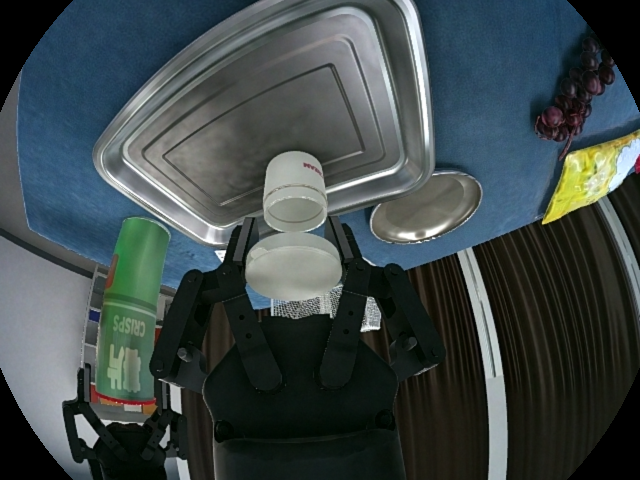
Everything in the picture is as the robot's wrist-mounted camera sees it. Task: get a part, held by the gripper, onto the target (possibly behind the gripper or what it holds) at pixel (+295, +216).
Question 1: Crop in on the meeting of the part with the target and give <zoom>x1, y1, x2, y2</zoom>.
<zoom>160, 110, 380, 330</zoom>
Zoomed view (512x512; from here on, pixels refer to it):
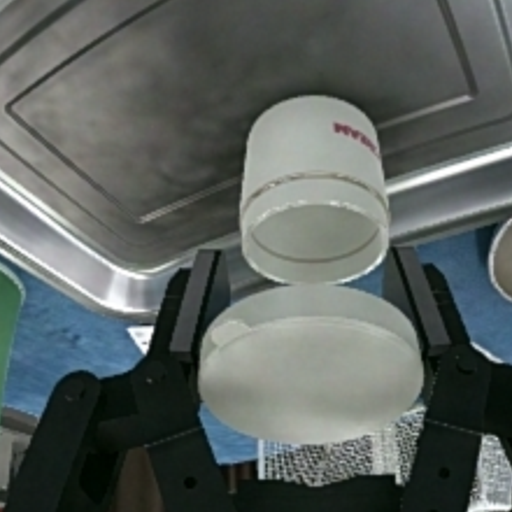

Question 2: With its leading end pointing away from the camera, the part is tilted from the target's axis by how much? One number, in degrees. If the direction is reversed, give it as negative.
12.5

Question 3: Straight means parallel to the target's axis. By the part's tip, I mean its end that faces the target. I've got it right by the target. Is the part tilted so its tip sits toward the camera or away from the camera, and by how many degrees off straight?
Tip away from the camera, 12.5°

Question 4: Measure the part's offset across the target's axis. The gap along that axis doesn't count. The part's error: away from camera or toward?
Toward the camera.

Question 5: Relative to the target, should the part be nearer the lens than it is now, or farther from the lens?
Farther
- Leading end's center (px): [309, 358]
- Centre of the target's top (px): [315, 248]
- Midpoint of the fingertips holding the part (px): [306, 277]
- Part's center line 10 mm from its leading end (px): [311, 392]
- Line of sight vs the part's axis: 53.7°
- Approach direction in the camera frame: [-0.09, -0.87, 0.49]
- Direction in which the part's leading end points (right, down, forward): [-0.11, -0.74, 0.66]
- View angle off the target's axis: 54.8°
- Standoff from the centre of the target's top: 43 mm
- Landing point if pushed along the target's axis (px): [305, 219]
